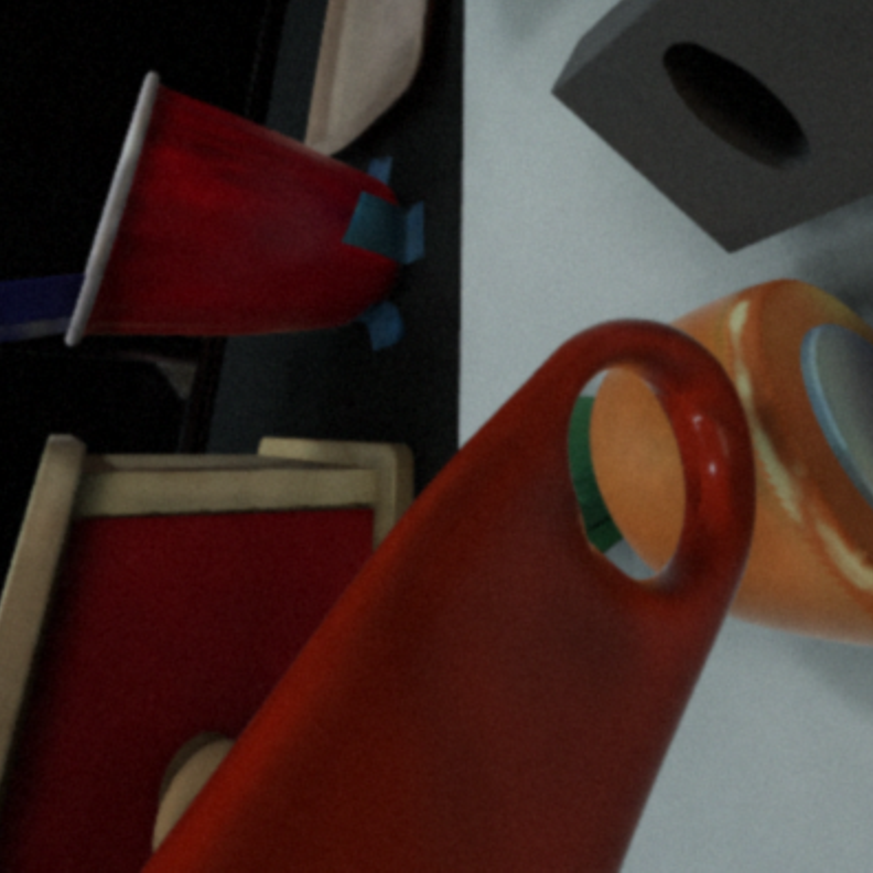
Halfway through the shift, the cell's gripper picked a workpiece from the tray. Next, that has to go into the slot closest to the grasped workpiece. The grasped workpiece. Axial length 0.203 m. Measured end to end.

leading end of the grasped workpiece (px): (688, 355)
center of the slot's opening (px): (735, 108)
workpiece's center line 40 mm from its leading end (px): (457, 820)
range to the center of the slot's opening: 8.4 cm
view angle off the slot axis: 29°
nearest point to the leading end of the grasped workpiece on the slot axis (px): (727, 288)
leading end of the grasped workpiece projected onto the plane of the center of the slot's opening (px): (707, 171)
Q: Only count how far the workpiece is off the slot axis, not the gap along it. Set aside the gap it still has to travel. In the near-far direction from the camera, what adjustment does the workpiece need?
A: Move it nearer the camera.
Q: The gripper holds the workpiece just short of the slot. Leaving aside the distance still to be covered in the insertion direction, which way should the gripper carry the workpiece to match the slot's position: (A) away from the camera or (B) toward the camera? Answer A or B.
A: B
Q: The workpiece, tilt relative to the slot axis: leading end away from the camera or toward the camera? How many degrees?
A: away, 7°
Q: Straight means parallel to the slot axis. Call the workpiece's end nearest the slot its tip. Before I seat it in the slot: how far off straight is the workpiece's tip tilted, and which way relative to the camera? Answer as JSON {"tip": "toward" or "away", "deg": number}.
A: {"tip": "away", "deg": 7}
